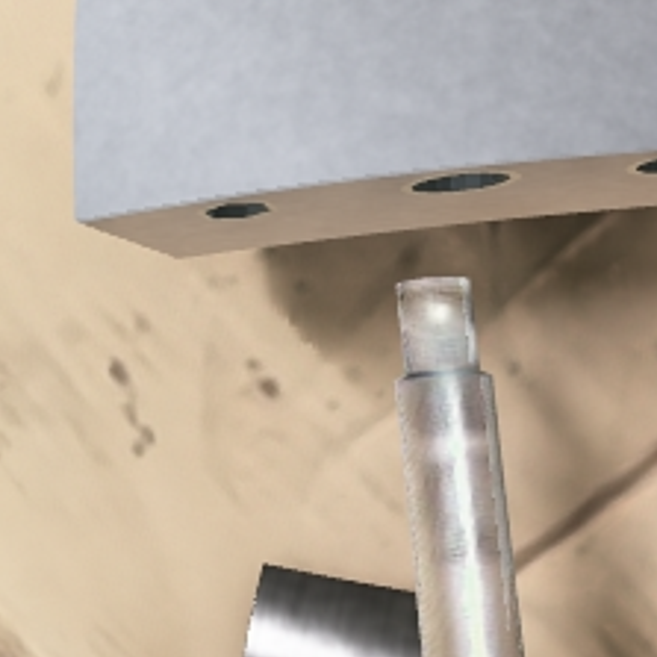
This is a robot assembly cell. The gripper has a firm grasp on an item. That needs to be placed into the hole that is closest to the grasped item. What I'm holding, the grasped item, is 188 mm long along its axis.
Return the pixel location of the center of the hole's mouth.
(461, 183)
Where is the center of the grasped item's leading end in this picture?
(432, 280)
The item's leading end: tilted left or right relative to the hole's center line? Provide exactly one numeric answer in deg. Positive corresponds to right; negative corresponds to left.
-0.5
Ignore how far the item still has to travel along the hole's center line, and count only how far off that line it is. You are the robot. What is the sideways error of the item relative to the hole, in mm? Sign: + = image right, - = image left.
-6.6 mm
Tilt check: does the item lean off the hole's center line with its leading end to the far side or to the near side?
far side
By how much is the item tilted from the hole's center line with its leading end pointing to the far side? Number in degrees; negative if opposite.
3.8
